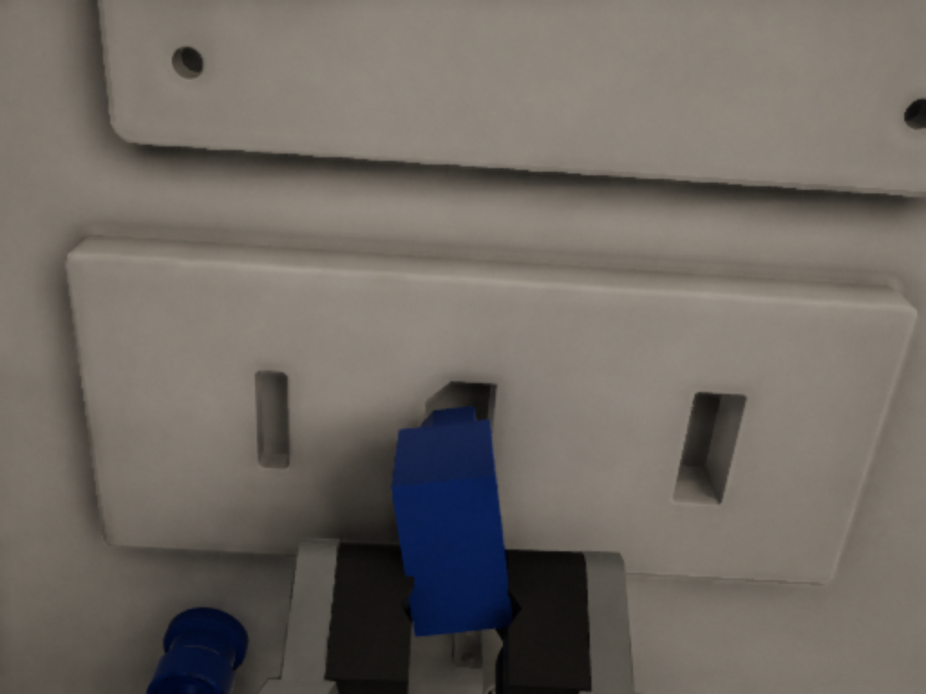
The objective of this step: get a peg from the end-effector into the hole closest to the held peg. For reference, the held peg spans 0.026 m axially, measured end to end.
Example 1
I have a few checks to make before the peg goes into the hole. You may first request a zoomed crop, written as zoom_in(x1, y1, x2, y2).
zoom_in(300, 350, 610, 660)
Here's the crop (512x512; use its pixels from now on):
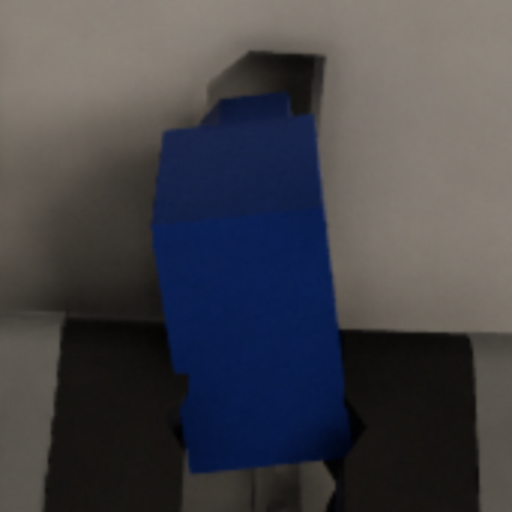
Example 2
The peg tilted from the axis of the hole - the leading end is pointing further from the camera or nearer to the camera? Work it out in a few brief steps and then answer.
Leading end at (253, 181)
20 mm back along its center line: (254, 299)
If it were straight, that would be at (250, 329)
The difference has a component of 28.4 px nearer to the camera
At about 10.44 px/mm, that's 28.4 / 10.44 = 2.7 mm
Its rear end leans asin(2.7 / 20) = 8° that way, so its leading end points further from the camera
Final answer: Further
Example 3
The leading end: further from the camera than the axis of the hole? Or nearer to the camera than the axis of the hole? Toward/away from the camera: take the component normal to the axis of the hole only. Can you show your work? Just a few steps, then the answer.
Leading end at (253, 181), hole at (259, 144)
Gap along the axis ≈ 2.7 mm
Pushed straight in, it lands at (254, 164)
Its miss has a component of 20.6 px further from the camera
Scale that way ≈ 9.43 px/mm
Offset = 20.6 / 9.43 = 2.2 mm
Final answer: Further
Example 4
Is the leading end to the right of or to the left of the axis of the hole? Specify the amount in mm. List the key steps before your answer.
Leading end at (253, 181), hole at (259, 144)
Gap along the axis ≈ 2.7 mm
Pushed straight in, it lands at (254, 164)
Its miss has a component of 5.2 px to the left
Scale that way ≈ 11.2 px/mm
Offset = 5.2 / 11.2 = 0.5 mm
Final answer: Left, 0.5 mm
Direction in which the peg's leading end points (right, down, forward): [-0.01, -0.33, 0.94]
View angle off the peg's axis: 26 degrees
